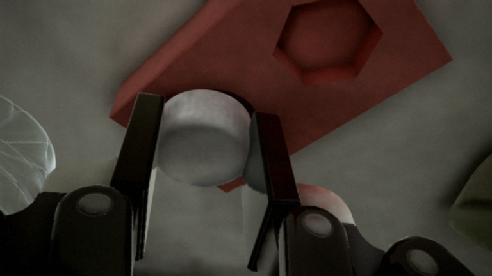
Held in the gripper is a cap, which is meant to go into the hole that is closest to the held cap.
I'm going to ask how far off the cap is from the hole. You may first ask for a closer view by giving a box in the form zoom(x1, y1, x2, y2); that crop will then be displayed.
zoom(120, 0, 320, 200)
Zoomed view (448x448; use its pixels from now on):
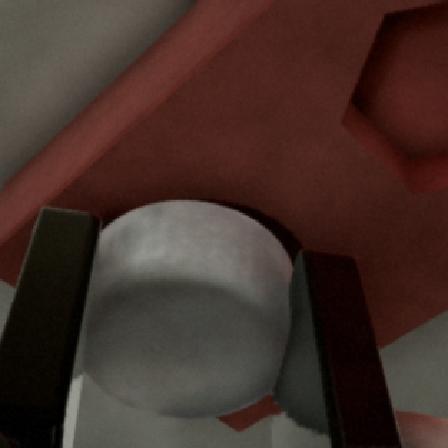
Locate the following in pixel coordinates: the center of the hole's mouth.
(208, 282)
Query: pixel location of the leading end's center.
(190, 283)
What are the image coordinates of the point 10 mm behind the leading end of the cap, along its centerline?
(184, 338)
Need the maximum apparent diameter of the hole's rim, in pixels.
209 px
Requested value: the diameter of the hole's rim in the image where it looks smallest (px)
152 px
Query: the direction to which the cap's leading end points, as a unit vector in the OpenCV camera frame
[0.01, -0.70, 0.72]
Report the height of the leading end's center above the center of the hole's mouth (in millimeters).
5.2 mm
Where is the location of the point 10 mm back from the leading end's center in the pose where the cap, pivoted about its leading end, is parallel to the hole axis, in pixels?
(184, 338)
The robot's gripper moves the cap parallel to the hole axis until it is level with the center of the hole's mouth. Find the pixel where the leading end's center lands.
(193, 257)
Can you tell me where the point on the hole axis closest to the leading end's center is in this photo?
(206, 308)
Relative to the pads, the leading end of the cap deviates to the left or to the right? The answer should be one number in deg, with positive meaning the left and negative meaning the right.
-2
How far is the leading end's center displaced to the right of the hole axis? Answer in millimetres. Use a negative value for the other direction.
-2.4
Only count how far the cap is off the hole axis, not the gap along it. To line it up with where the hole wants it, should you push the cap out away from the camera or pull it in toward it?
Push out
